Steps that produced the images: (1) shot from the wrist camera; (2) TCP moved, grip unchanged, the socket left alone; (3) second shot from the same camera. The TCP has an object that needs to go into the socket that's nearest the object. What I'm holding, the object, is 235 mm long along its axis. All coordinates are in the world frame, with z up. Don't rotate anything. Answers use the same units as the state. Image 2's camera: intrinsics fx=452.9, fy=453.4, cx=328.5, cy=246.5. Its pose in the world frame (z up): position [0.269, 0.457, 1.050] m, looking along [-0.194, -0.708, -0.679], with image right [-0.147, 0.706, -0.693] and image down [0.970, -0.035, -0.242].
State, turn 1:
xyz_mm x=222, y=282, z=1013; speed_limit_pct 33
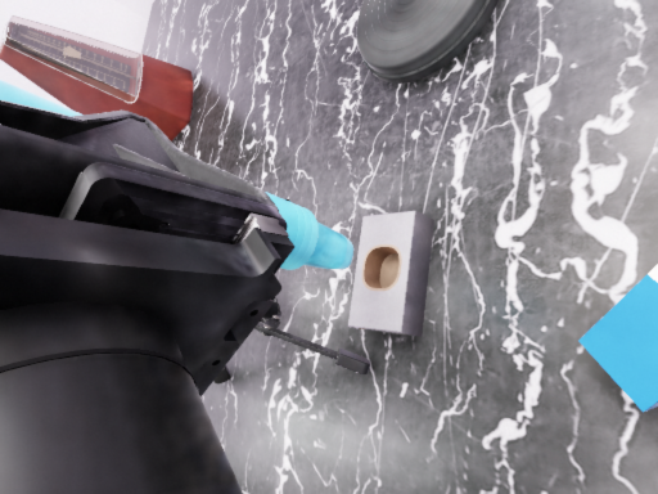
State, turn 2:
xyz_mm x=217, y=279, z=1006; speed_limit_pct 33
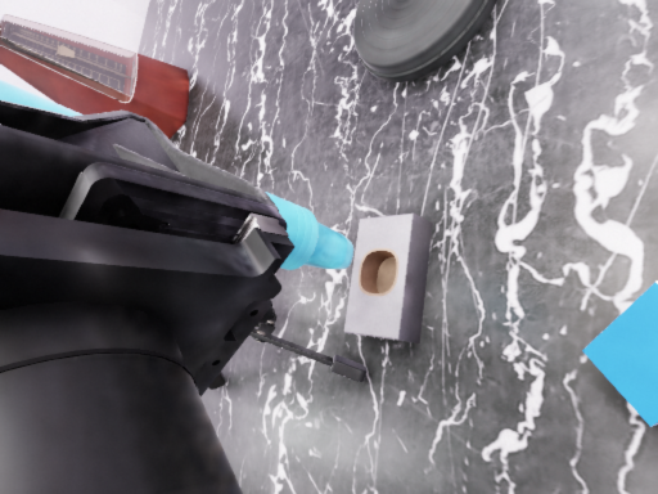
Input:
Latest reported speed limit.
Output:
33%
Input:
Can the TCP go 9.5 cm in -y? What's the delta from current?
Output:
x=0, y=-95, z=0
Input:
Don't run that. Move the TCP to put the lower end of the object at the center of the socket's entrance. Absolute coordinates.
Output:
x=221, y=282, z=979
